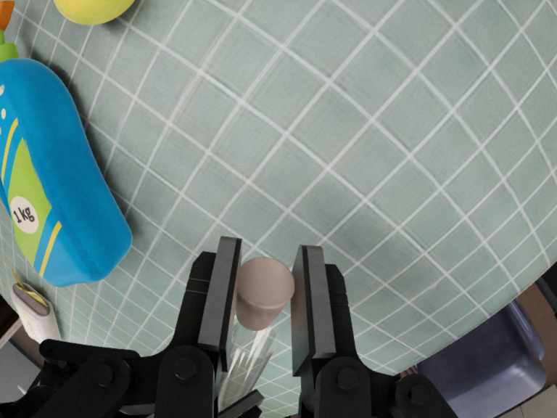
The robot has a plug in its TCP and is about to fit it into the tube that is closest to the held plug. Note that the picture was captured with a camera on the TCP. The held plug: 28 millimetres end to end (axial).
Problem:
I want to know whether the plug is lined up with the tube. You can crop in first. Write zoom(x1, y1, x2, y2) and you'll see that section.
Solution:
zoom(140, 220, 300, 380)
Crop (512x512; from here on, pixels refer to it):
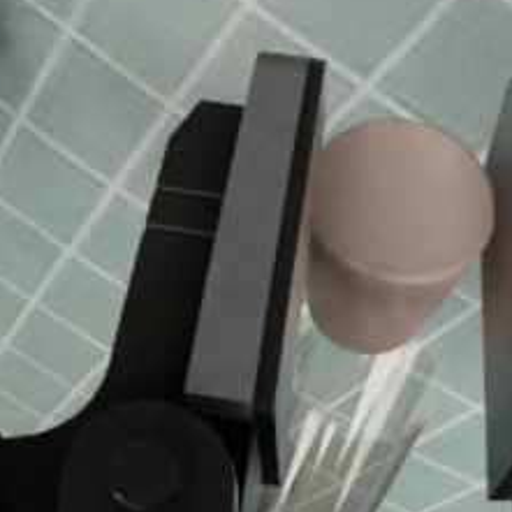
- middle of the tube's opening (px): (367, 371)
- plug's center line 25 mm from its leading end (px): (399, 206)
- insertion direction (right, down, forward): [-0.27, 0.83, 0.49]
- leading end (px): (366, 300)
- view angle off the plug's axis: 24°
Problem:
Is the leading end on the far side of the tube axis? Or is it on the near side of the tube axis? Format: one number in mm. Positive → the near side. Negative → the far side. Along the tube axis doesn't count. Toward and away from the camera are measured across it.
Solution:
-7.2
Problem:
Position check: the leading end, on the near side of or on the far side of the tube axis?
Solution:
far side
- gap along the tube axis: 4.8 mm
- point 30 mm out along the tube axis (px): (429, 217)
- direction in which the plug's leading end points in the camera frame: [-0.20, 0.69, 0.69]
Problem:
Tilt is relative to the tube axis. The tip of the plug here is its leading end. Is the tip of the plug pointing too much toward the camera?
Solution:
No
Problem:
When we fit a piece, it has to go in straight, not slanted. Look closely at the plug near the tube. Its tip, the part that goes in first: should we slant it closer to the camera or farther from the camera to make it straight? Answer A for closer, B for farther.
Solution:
A
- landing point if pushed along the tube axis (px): (359, 321)
